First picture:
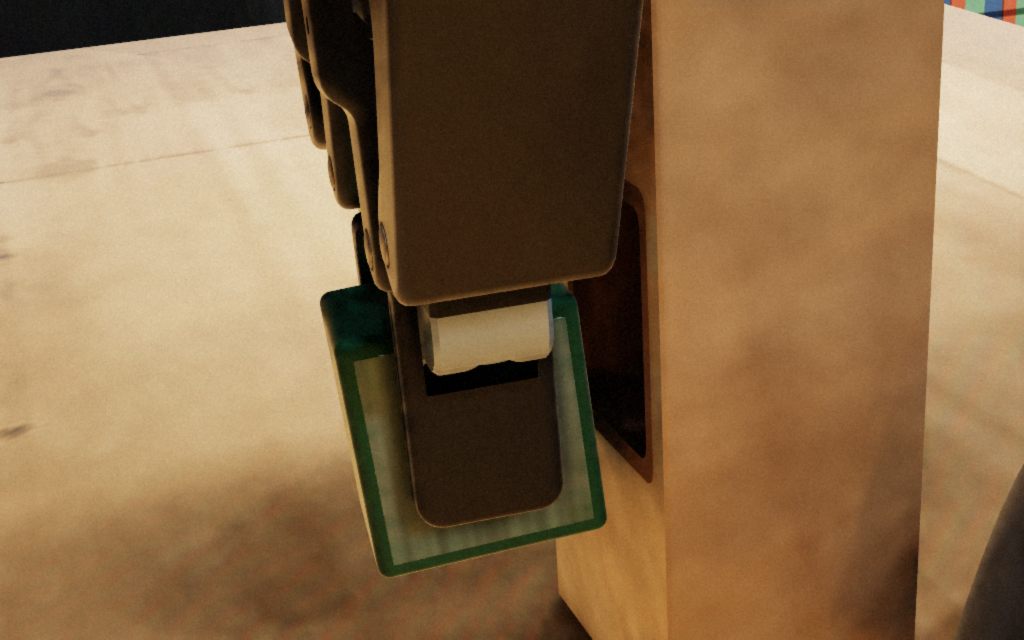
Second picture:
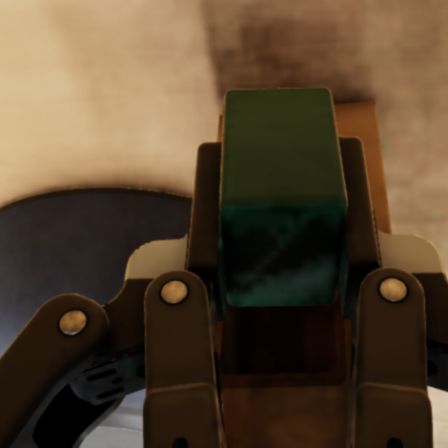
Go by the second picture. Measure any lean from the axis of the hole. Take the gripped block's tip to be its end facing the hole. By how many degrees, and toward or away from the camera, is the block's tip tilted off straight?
2.8 degrees, toward the camera.
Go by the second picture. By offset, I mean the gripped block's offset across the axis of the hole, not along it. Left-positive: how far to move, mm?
3.2 mm
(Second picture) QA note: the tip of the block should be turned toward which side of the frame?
Right
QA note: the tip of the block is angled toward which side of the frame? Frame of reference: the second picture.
Left
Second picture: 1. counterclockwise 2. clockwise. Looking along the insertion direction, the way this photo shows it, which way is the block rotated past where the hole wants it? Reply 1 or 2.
1
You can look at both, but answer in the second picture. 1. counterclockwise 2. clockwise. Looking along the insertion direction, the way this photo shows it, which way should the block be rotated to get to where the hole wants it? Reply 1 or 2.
2
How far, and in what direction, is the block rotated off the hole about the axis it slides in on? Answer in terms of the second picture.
2.7 degrees counterclockwise
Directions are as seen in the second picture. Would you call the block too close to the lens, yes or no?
No
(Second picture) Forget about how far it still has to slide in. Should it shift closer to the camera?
Yes
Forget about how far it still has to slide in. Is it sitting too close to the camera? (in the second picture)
No
